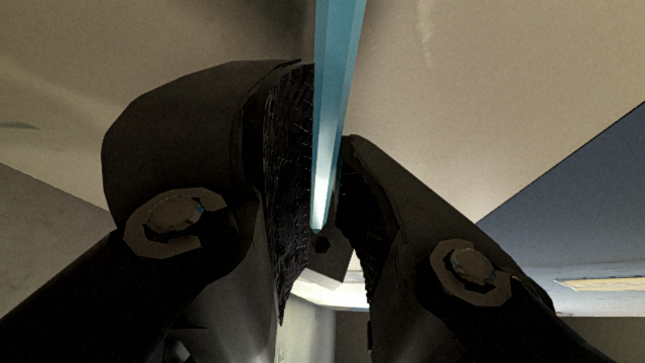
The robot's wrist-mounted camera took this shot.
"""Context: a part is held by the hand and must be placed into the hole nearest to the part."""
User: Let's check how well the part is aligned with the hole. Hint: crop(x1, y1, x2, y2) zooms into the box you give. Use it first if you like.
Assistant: crop(270, 190, 380, 300)
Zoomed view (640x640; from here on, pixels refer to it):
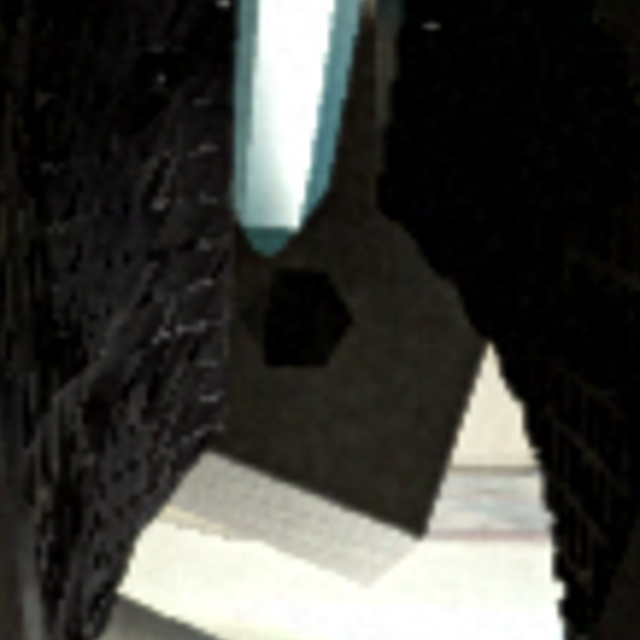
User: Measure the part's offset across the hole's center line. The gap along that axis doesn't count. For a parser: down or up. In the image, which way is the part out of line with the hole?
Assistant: up
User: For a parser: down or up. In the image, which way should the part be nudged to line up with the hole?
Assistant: down
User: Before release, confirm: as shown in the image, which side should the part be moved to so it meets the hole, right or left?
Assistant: Right
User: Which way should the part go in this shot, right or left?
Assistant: It should go right.
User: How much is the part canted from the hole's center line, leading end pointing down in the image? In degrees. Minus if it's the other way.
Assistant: 6
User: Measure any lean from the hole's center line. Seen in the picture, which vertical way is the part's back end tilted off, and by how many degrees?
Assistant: Up, 6°
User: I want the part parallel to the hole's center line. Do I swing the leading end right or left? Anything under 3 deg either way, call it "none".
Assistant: none
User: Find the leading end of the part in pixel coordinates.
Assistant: [265, 252]
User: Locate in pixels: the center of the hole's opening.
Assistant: [297, 317]
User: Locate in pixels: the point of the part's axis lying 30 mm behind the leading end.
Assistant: [284, 83]
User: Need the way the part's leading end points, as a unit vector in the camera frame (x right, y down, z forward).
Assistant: [-0.06, 0.53, 0.84]
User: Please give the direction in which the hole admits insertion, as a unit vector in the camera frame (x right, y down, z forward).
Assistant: [-0.05, 0.44, 0.90]
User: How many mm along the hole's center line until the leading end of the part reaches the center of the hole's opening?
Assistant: Hard to tell when looking along the axis: roughly 0 to 9 mm. A side view would help.
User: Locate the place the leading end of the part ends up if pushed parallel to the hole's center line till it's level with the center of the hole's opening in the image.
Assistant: [264, 260]
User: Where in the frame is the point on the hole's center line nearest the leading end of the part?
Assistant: [298, 310]
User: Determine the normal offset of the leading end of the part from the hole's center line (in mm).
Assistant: 5 mm
